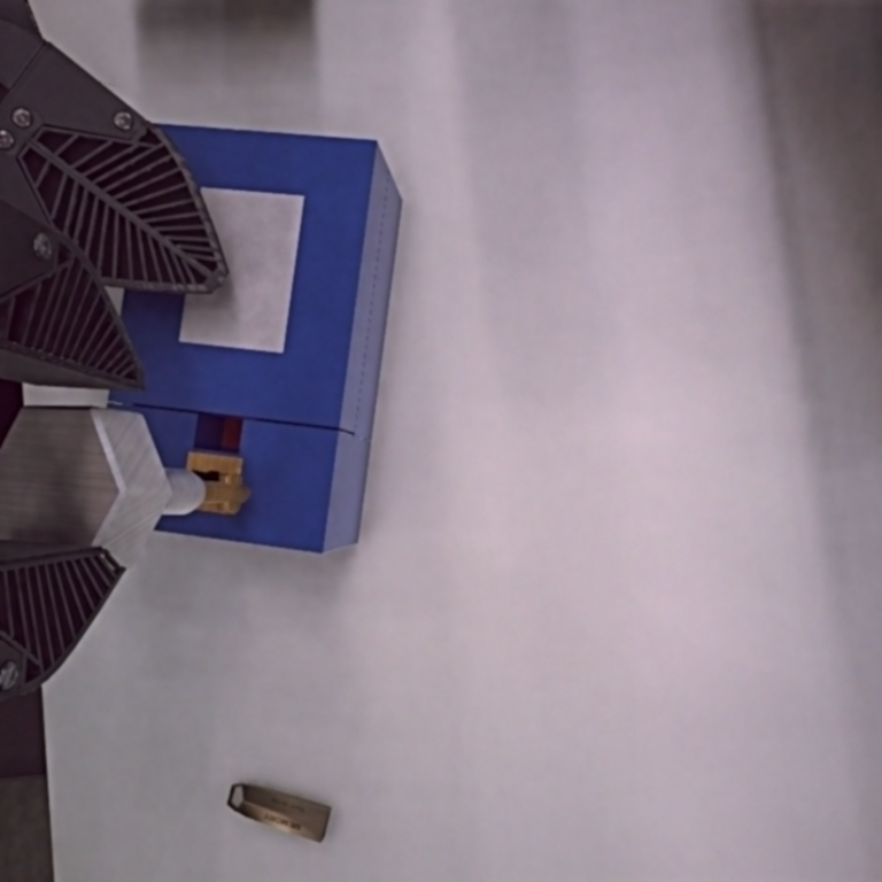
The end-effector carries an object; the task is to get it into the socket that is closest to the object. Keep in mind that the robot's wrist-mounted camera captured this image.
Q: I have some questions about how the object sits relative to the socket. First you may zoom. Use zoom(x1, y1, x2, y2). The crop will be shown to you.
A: zoom(120, 370, 360, 610)
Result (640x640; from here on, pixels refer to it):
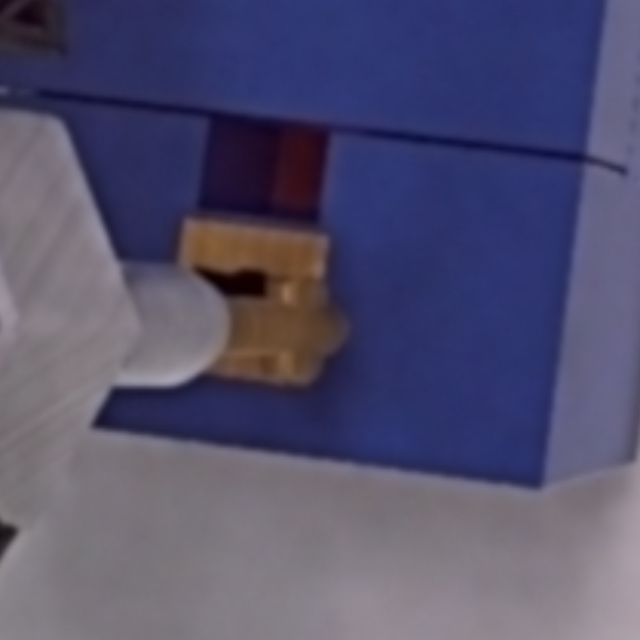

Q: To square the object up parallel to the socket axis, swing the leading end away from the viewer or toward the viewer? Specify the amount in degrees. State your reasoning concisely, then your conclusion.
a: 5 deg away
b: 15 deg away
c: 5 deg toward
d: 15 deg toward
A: If it were straight, the object would be seen about 20° from end-on
It's seen about 35° from end-on
Its rear end leans 35 - 20 = 15° away from the viewer, so its leading end points toward the viewer
Answer: b

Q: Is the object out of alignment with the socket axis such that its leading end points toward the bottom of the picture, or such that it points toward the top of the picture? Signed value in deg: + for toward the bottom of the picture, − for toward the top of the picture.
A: 0

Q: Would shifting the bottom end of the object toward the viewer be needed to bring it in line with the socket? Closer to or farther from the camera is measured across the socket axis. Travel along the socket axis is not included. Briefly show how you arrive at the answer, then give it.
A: Leading end at (338, 329), socket at (245, 301)
Gap along the axis ≈ 7.1 mm
Pushed straight in, it lands at (360, 329)
Its miss has a component of 115.9 px toward the viewer
Scale that way ≈ 8.31 px/mm
Offset = 115.9 / 8.31 = 13.9 mm
Answer: No
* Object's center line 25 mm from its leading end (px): (194, 325)
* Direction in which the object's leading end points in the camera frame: [0.36, 0.08, 0.93]
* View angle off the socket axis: 22 deg
